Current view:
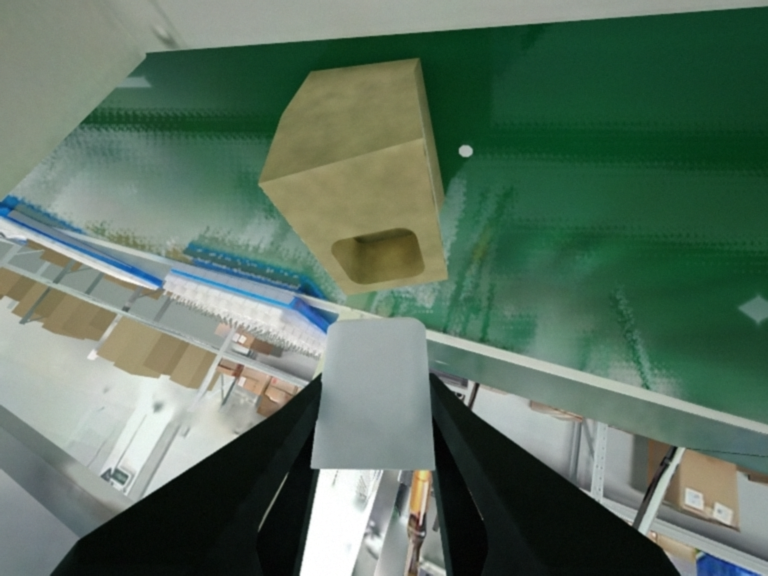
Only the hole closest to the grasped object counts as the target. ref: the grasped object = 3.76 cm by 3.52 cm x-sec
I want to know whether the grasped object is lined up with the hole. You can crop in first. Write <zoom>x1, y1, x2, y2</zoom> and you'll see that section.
<zoom>230, 130, 610, 510</zoom>
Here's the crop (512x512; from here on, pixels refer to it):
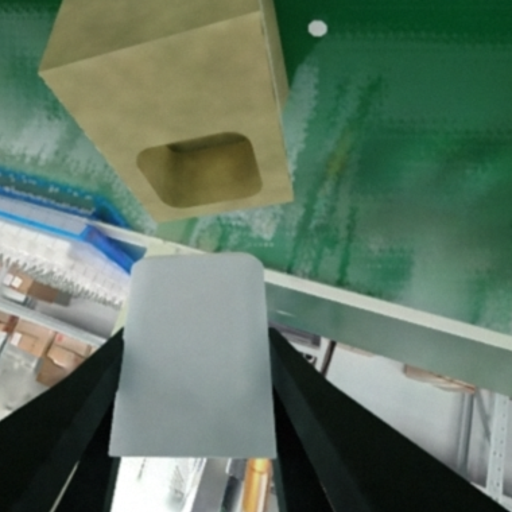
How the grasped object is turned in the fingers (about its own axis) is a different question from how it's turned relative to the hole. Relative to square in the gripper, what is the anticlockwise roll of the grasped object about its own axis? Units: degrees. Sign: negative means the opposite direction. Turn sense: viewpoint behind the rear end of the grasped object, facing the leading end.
+8
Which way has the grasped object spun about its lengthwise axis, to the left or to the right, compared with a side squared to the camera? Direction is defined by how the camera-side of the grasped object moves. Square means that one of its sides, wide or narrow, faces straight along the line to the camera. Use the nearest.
left
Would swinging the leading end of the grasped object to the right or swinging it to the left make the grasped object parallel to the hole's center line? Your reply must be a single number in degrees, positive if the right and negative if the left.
-1
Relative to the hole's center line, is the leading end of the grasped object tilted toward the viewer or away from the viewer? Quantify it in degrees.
toward, 1°
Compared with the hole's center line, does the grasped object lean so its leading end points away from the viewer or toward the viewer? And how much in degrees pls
toward, 1°
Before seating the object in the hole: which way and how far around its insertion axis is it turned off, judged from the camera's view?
clockwise 9°
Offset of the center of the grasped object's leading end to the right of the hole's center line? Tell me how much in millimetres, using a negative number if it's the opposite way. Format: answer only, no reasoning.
-0.3
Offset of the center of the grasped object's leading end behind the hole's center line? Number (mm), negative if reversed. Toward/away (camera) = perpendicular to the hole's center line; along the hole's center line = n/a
+5.0
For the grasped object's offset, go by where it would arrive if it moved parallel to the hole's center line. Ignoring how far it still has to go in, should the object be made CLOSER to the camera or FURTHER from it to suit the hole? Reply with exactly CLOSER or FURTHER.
CLOSER
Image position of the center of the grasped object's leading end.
(201, 275)
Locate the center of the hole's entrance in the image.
(202, 175)
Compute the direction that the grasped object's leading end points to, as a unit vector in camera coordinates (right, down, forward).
[0.01, -0.85, 0.52]
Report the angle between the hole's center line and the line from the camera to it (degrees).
52°
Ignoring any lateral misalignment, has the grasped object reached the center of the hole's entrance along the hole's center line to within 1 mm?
no
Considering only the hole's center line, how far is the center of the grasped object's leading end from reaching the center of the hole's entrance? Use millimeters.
35.4 mm
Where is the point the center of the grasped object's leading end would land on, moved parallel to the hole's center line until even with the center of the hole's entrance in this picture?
(201, 183)
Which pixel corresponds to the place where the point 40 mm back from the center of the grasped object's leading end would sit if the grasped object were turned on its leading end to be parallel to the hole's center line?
(201, 422)
